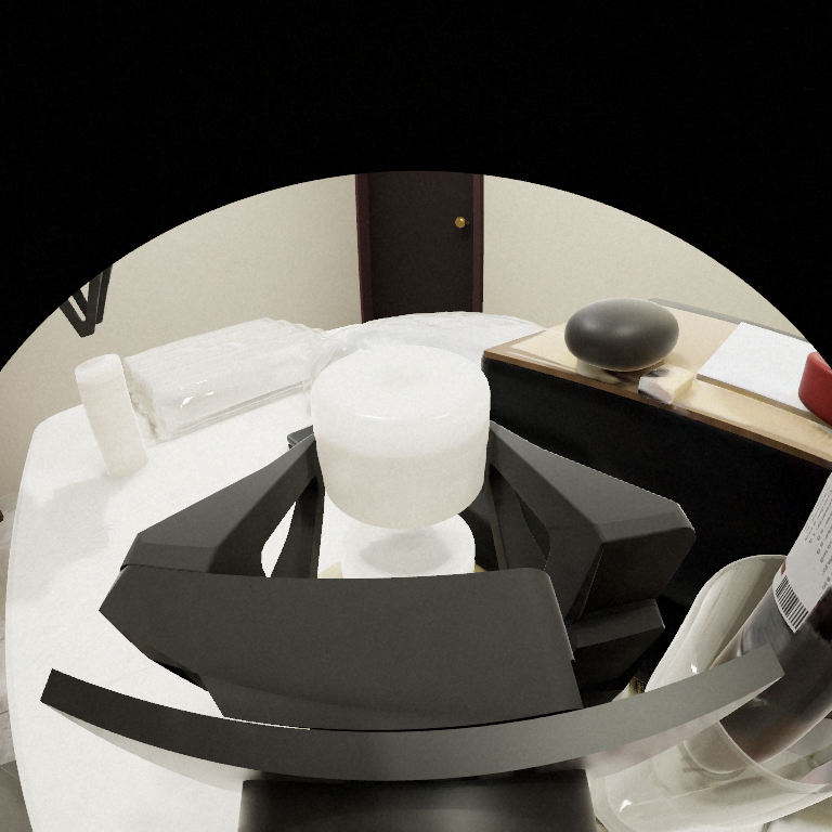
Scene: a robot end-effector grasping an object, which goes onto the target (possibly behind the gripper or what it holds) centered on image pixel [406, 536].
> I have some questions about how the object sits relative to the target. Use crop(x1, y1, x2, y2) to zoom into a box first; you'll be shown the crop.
crop(160, 310, 540, 690)
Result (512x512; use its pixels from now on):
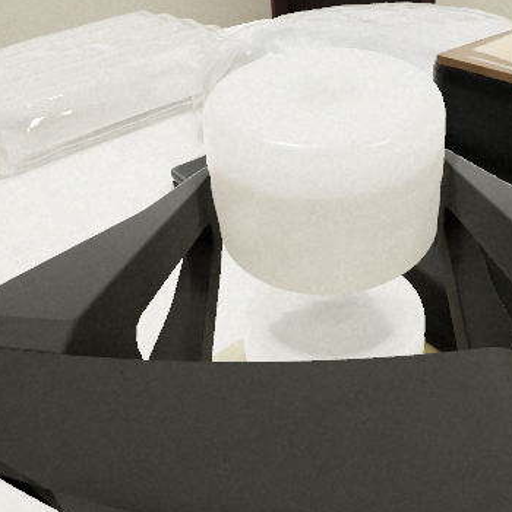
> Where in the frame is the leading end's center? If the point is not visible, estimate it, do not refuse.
(328, 214)
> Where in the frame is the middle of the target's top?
(332, 304)
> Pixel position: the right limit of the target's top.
(420, 299)
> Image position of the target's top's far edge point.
(330, 252)
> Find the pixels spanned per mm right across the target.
3.5
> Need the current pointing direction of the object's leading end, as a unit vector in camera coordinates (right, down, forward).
[0.02, 0.84, 0.54]
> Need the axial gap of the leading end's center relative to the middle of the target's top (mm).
33 mm
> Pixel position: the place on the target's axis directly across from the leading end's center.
(328, 209)
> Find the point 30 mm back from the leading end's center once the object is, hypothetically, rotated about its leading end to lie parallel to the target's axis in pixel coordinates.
(324, 101)
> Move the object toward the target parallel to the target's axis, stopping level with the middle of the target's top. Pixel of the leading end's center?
(332, 310)
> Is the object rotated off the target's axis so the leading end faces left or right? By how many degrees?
0°
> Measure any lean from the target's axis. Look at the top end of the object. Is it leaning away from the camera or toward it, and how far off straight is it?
Toward the camera, 7 degrees
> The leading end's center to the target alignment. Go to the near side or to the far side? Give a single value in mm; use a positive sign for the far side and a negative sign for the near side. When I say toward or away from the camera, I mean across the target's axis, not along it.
3
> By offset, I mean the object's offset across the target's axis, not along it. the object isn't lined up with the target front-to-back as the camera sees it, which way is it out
forward, toward the camera
